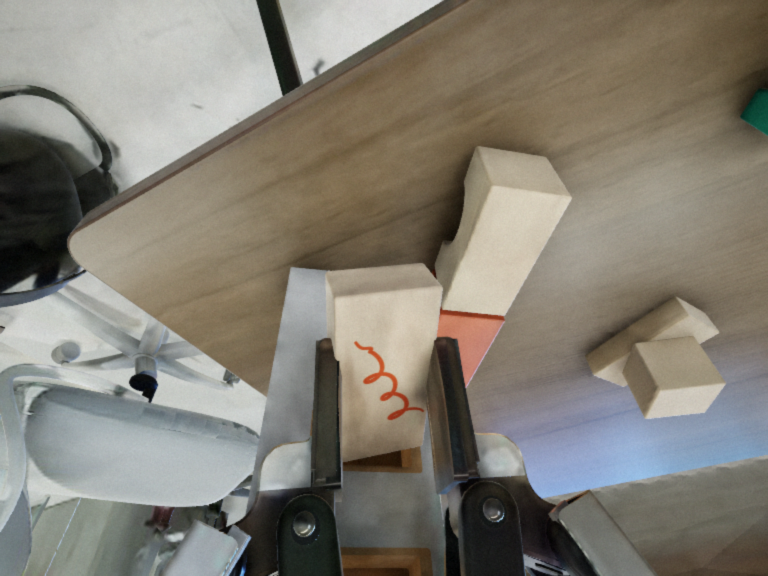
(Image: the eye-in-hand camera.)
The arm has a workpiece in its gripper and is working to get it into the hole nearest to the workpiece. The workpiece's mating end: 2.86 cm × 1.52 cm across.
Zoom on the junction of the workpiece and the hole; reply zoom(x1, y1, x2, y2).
zoom(220, 230, 540, 550)
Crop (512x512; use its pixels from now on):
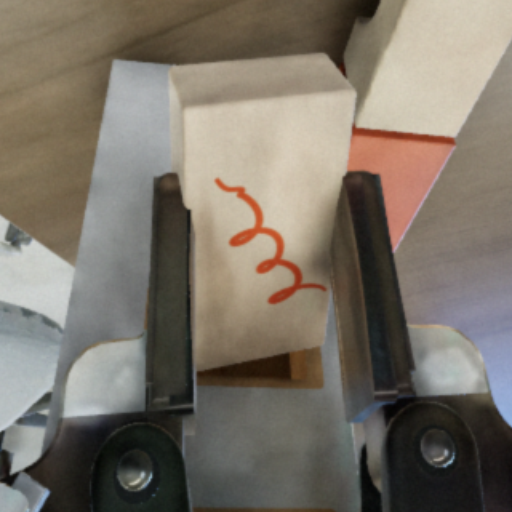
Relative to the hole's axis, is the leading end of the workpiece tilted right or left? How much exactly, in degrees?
11° right
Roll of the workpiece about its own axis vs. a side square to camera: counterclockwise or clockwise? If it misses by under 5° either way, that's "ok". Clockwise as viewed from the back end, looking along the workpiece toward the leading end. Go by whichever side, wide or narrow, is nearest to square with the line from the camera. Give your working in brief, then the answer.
Across its leading end, its midline runs from [181, 344] to [313, 318]
Square to the camera, that would run from [181, 328] to [317, 334]
So it's rolled about 17° counterclockwise
Final answer: counterclockwise
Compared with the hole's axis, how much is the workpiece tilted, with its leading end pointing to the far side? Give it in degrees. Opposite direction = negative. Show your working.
Leading end at [249, 331]
50 mm back along its center line: [258, 129]
If it were straight, that would be at [297, 186]
The difference has a component of 50.4 px to the far side
At about 4.57 px/mm, that's 50.4 / 4.57 = 11.0 mm
Its back end leans asin(11.0 / 50) = 13° that way, so its leading end points to the near side
Final answer: -13
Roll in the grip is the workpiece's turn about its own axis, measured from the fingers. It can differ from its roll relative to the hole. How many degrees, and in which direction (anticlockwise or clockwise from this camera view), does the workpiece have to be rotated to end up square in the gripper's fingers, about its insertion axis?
11°, clockwise
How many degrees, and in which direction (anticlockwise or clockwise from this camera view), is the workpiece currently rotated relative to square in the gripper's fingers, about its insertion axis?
11°, anticlockwise
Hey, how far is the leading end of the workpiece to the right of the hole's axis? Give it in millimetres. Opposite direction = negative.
+3.0
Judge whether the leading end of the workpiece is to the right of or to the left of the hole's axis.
right
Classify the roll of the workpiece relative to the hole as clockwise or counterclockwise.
counterclockwise
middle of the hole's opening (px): [233, 335]
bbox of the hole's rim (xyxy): [156, 293, 307, 379]
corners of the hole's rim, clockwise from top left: [163, 293], [301, 300], [307, 379], [156, 374]
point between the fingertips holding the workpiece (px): [261, 194]
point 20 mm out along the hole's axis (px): [247, 288]
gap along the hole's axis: 3.7 mm
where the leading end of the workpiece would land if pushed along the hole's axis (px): [246, 338]
